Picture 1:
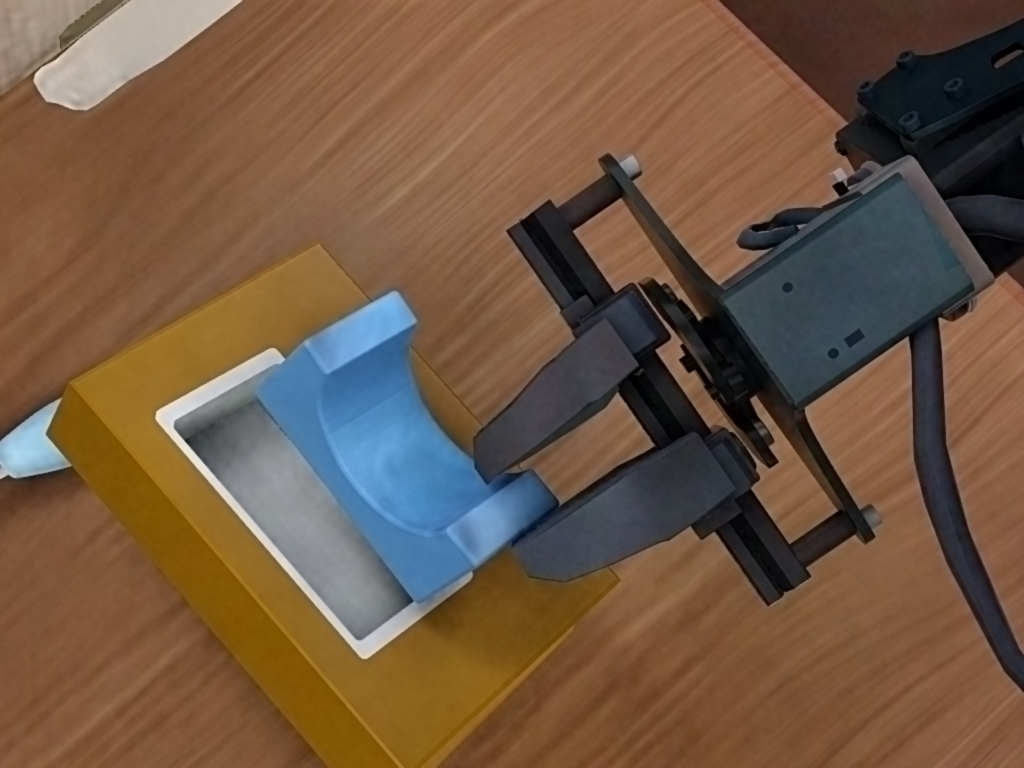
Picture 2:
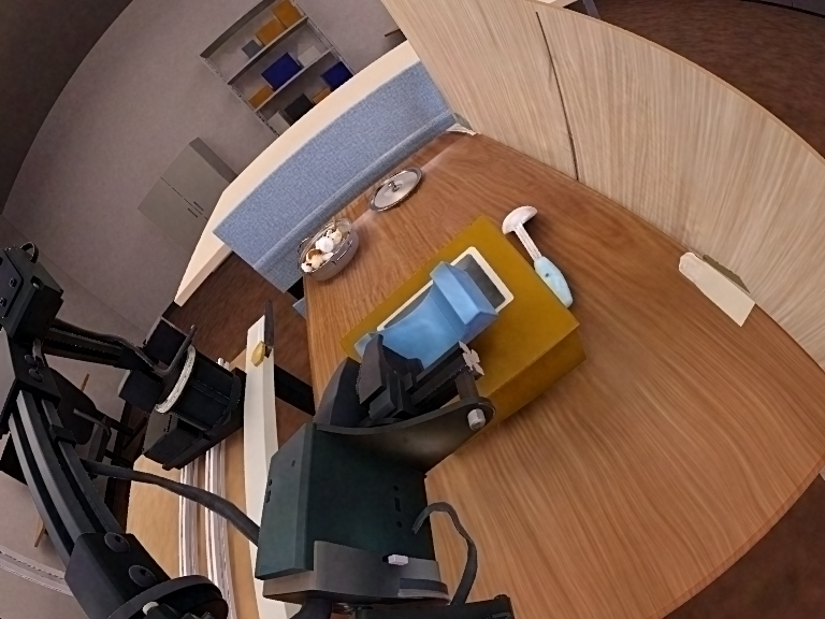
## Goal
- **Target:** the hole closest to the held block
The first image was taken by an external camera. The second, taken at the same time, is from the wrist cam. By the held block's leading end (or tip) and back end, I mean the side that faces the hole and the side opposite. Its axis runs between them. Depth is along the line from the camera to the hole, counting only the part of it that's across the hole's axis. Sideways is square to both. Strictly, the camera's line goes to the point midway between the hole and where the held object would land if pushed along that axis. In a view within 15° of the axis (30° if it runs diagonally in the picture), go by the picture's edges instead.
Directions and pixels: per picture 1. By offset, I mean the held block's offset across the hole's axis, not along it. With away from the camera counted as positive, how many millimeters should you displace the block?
-8 mm
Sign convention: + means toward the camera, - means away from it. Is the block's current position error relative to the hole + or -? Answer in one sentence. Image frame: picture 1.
The error is -.
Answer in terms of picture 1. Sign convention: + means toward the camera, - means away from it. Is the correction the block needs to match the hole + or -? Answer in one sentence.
The correction is +.
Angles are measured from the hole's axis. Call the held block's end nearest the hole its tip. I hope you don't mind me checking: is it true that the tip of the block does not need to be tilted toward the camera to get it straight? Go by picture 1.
No
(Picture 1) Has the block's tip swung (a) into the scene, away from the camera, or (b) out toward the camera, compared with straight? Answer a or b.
a
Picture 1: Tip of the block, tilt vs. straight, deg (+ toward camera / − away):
-3°
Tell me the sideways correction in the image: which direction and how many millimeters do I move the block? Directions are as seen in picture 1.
Left, 7 mm
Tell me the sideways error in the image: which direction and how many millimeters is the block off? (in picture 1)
Right, 7 mm
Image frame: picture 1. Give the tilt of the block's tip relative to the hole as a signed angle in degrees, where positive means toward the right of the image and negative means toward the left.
-6°
